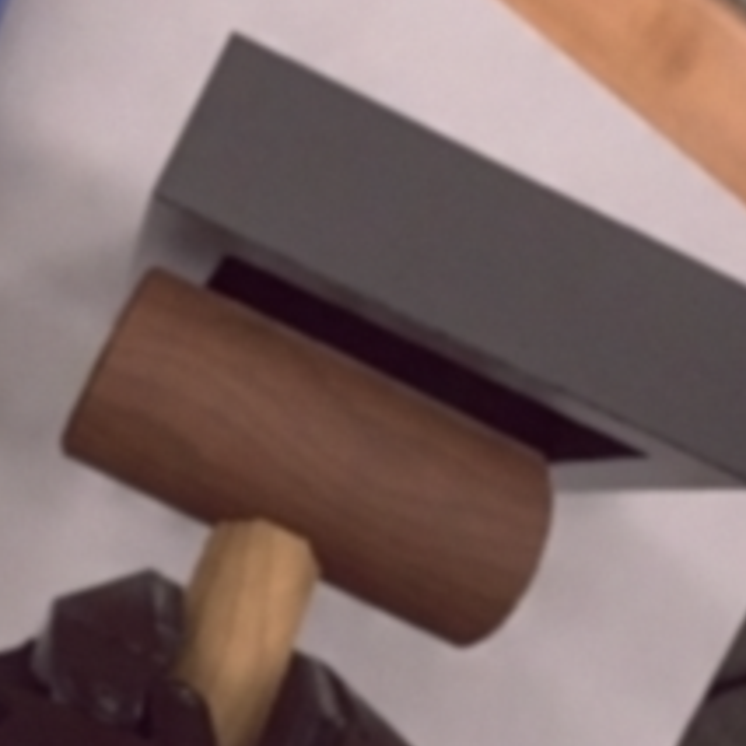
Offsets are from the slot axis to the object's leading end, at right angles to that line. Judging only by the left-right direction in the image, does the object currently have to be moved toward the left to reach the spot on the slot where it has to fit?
No

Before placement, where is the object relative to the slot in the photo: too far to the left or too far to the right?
It's too far to the left.

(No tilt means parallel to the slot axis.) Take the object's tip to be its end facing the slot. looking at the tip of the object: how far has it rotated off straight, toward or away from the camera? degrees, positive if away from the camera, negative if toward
+10°

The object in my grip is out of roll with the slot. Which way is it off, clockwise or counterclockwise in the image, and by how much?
Counterclockwise, by 2°.

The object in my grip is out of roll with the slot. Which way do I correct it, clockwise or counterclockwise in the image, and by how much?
Clockwise, by 2°.

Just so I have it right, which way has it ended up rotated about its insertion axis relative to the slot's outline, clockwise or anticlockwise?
Anticlockwise
